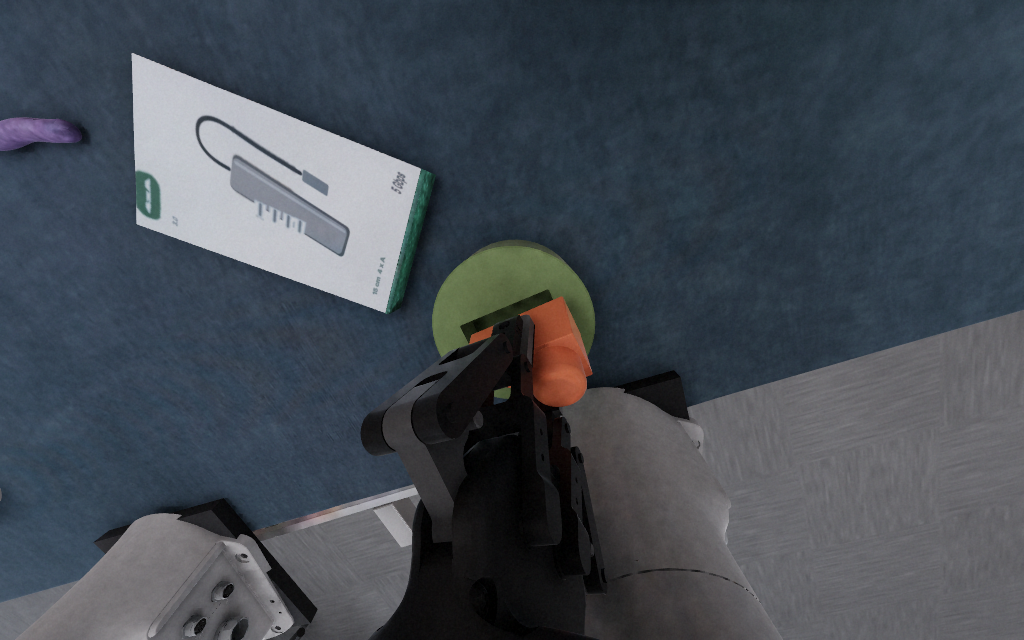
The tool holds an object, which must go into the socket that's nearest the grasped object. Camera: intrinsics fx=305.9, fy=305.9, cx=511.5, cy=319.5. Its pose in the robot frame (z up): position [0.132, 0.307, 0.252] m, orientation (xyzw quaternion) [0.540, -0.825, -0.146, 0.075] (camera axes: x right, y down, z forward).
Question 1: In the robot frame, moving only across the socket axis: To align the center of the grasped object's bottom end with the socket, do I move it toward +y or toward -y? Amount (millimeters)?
8.5 mm +y

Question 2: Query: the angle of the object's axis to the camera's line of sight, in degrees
36

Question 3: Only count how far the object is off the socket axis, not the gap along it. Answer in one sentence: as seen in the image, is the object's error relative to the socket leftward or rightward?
Its error is rightward.

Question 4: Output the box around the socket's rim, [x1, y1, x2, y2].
[459, 288, 566, 366]

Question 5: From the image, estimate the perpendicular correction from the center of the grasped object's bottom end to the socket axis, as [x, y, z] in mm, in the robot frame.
[1.4, 8.5, 0.0]

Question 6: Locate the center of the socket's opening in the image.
[512, 329]

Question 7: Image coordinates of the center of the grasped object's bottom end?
[525, 334]

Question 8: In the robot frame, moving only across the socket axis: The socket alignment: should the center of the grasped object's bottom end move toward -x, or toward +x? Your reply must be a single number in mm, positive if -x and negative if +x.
-1.4

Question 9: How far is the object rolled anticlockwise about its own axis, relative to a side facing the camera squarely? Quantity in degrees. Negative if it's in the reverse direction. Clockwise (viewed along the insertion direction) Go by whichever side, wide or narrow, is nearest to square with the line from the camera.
24

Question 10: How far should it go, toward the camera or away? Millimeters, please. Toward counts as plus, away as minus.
-2.4 mm

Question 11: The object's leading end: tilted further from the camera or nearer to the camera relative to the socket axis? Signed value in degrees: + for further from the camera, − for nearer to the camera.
-14

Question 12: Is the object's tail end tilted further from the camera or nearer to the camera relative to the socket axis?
further

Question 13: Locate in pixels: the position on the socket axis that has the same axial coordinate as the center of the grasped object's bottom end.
[512, 337]

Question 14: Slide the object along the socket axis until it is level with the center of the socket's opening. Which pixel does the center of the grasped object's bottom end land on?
[525, 326]

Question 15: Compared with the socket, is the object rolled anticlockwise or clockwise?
anticlockwise

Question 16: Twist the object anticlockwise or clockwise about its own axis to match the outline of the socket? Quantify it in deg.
3° clockwise

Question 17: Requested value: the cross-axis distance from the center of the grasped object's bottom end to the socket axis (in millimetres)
8.6
